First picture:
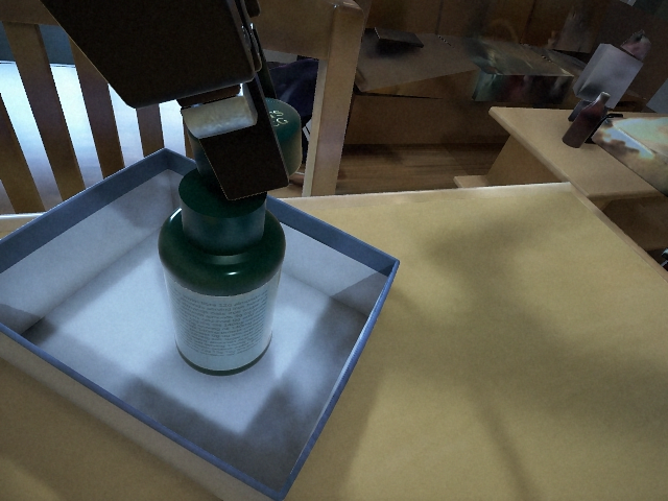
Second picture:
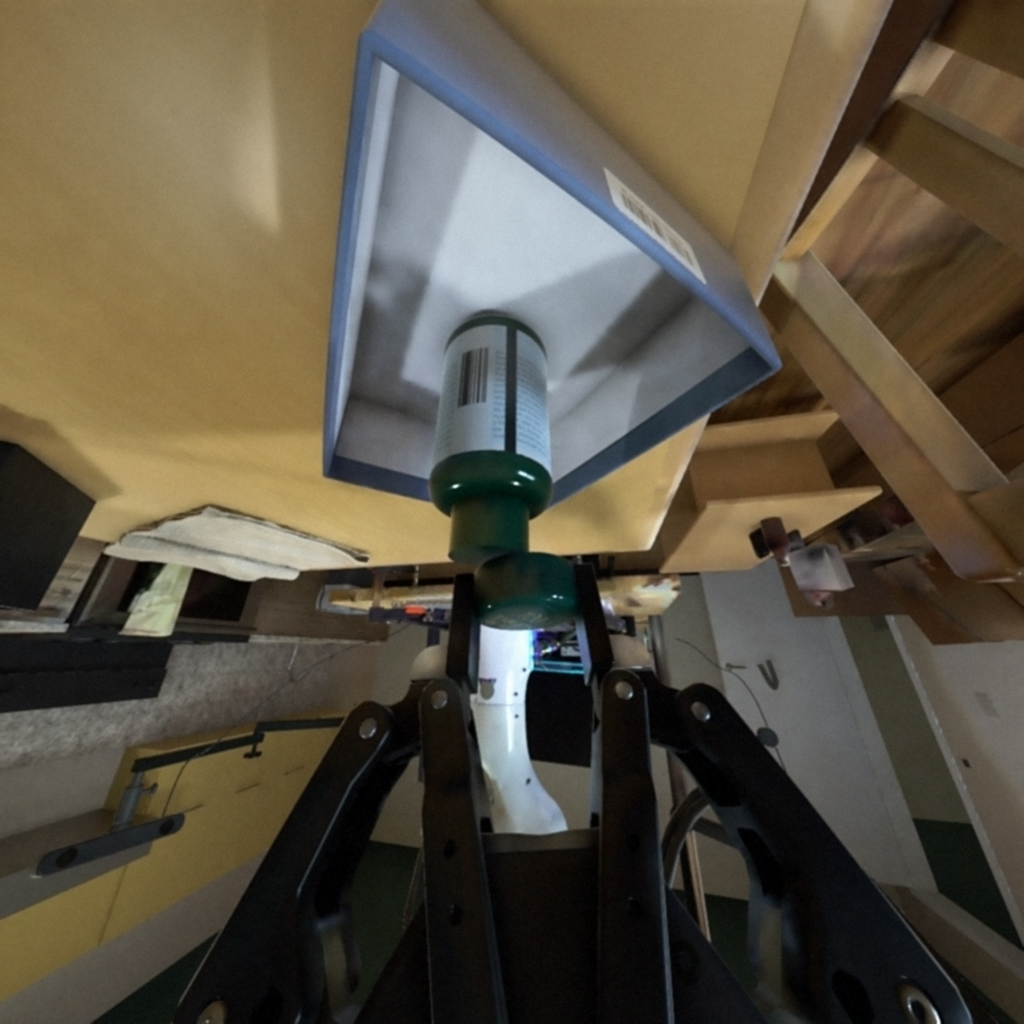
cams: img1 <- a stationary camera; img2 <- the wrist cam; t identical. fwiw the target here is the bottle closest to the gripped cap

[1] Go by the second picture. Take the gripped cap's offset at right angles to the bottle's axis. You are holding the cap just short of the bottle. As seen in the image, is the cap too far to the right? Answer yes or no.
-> Yes
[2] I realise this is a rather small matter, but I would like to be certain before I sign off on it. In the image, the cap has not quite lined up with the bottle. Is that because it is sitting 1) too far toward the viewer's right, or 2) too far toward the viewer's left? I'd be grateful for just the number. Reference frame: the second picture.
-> 1
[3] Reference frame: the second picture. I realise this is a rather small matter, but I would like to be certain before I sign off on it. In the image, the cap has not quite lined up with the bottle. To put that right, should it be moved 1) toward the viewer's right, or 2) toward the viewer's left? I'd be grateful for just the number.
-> 2
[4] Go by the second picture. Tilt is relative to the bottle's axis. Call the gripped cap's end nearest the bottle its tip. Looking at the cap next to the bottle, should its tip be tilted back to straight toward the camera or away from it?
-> Its tip should be tilted back toward the camera.
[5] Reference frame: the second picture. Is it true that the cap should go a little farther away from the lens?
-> No
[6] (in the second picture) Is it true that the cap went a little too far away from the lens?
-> Yes
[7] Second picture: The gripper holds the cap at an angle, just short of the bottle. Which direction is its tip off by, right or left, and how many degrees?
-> Left, 3 degrees
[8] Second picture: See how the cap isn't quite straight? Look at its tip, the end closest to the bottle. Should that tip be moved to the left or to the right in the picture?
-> Right
